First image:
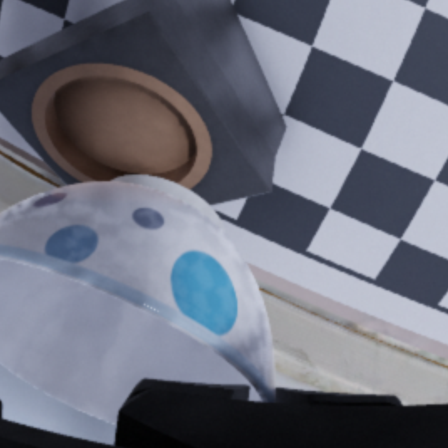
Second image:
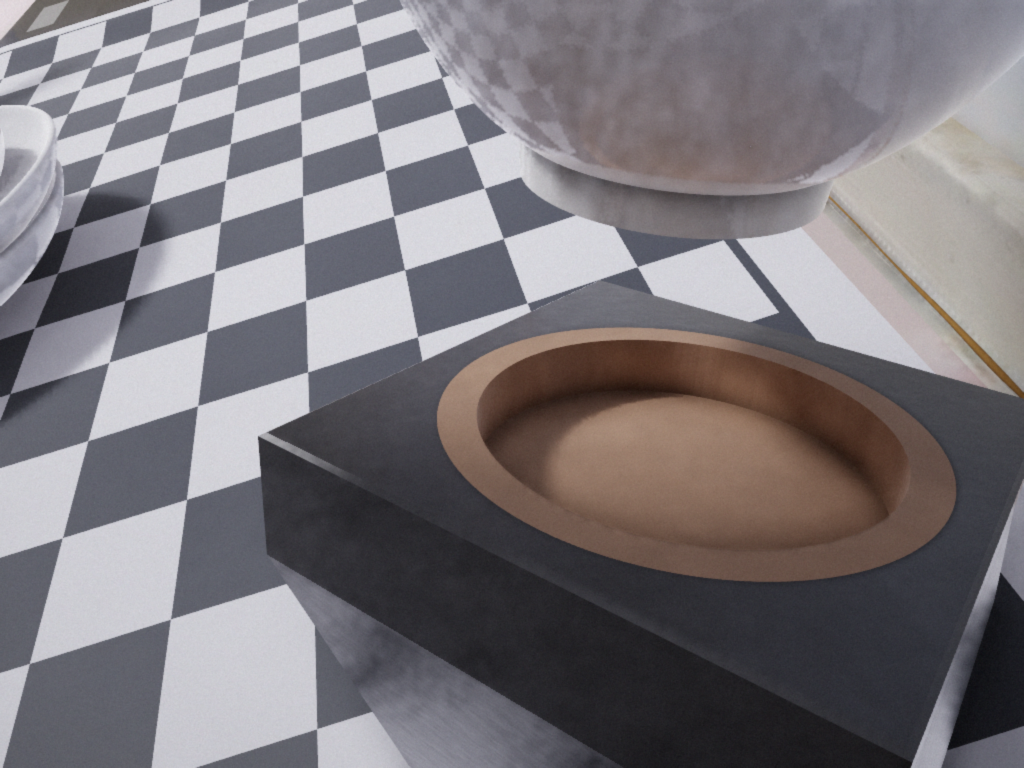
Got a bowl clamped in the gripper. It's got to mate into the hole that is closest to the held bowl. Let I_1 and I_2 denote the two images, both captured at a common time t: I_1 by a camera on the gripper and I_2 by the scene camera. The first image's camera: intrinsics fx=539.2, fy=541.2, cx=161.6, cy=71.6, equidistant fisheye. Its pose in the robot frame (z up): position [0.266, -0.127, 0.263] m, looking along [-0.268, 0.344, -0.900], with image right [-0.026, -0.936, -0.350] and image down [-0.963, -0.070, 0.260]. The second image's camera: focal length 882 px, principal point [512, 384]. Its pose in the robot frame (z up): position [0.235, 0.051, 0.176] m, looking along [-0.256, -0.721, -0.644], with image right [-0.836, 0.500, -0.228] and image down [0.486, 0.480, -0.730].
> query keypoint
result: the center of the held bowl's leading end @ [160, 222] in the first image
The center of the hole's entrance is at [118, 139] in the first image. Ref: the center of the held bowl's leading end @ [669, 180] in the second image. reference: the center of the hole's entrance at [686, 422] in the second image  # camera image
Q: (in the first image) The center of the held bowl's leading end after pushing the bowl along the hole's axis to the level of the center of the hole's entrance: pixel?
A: [178, 161]
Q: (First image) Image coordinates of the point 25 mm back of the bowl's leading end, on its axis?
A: [136, 273]
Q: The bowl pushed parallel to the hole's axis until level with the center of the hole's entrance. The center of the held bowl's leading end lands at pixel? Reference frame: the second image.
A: [645, 353]
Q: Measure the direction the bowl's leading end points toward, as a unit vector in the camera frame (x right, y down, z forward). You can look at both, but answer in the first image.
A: [0.34, -0.55, 0.76]
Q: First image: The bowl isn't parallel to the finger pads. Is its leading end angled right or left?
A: right
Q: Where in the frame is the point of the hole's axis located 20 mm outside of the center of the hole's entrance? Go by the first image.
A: [104, 174]
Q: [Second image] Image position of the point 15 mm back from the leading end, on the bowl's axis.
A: [683, 91]
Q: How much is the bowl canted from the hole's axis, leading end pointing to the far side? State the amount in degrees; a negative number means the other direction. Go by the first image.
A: 1
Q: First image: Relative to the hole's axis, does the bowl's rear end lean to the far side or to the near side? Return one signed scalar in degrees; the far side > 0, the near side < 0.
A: -1
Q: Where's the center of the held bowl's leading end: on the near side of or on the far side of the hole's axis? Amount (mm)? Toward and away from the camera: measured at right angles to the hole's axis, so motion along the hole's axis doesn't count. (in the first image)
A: 1 mm to the far side
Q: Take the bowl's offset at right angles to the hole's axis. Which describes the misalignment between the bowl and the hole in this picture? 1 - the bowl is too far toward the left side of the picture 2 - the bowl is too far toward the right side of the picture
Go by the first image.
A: 2
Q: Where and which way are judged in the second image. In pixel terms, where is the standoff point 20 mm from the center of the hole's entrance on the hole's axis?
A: [705, 305]
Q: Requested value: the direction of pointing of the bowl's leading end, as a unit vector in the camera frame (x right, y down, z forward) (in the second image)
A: [-0.06, 0.84, 0.54]
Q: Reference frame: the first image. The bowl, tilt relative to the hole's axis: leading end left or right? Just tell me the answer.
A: right
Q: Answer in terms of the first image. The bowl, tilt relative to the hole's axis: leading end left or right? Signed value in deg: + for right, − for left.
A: 7
